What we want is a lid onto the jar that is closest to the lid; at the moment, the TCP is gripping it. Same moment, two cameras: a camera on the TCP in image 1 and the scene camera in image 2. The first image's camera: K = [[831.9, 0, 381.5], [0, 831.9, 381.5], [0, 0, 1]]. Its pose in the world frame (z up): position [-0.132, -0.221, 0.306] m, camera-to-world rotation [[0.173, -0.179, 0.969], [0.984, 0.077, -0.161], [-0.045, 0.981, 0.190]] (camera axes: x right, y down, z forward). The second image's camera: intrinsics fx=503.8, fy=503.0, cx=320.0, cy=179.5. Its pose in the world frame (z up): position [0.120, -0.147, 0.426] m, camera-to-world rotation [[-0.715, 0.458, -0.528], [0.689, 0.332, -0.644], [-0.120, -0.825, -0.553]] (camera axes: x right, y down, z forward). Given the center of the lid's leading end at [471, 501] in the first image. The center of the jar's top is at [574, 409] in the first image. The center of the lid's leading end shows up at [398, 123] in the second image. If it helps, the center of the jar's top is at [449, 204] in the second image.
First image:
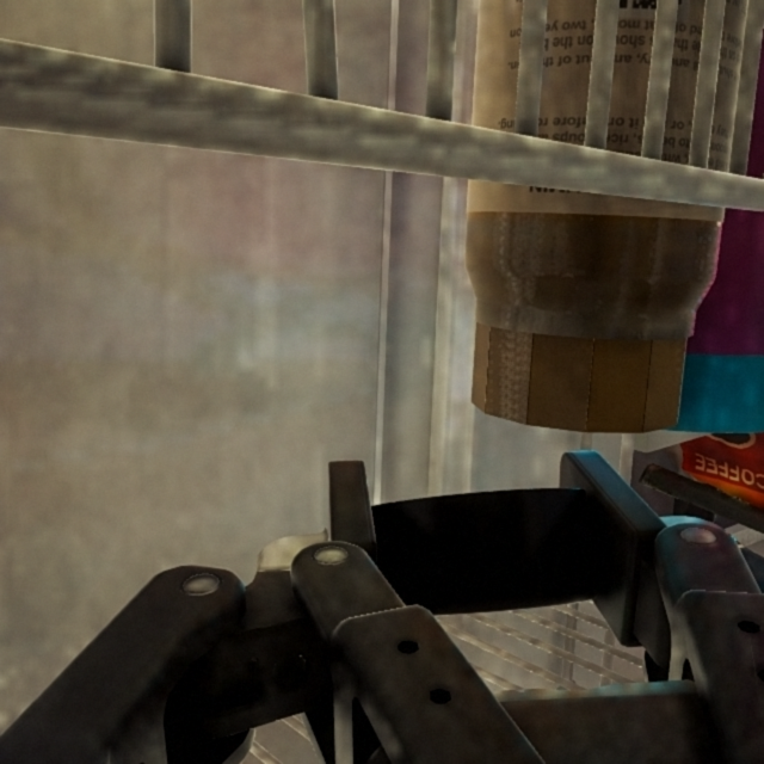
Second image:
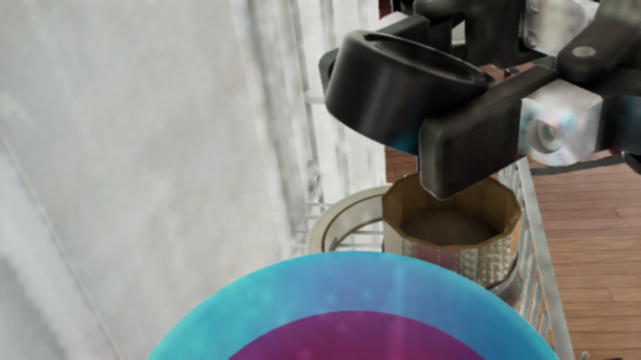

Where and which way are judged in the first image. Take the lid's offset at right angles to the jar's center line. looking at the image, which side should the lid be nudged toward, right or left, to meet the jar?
right
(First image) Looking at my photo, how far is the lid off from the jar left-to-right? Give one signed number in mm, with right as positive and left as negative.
-17.9 mm
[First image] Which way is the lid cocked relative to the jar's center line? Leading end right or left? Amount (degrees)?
11.1° left
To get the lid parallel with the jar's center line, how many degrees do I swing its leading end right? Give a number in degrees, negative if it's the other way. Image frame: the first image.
11.1
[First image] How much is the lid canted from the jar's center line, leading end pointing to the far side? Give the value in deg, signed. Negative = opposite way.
22.2
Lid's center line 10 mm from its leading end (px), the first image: [476, 554]
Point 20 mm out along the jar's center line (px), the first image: [565, 511]
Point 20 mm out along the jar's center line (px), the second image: [451, 141]
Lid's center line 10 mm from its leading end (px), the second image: [411, 90]
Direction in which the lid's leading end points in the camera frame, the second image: [-0.29, 0.86, 0.43]
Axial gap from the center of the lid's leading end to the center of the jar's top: 19.5 mm
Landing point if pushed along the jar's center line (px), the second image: [400, 181]
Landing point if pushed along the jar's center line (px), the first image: [477, 403]
